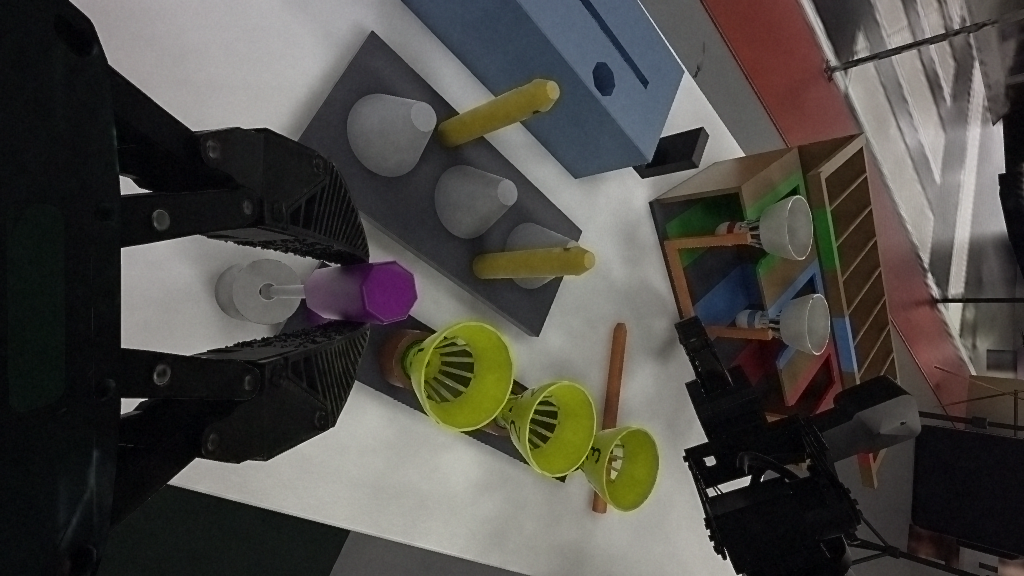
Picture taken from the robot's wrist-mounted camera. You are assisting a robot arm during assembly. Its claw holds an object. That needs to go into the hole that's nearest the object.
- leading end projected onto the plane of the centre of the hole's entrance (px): (265, 291)
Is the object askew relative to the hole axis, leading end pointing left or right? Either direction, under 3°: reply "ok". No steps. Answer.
ok
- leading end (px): (273, 291)
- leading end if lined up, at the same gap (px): (276, 291)
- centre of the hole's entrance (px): (268, 291)
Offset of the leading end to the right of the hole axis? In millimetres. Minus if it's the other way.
-1.6
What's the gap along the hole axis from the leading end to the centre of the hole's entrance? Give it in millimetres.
Hard to tell when looking along the axis: probably 4 to 38 mm. A look from the side would settle it.
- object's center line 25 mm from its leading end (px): (287, 291)
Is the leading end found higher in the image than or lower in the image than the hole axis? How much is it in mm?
0.1 mm higher
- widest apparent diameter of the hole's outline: 18 px
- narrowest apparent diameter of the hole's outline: 17 px
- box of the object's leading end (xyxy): [267, 286, 279, 297]
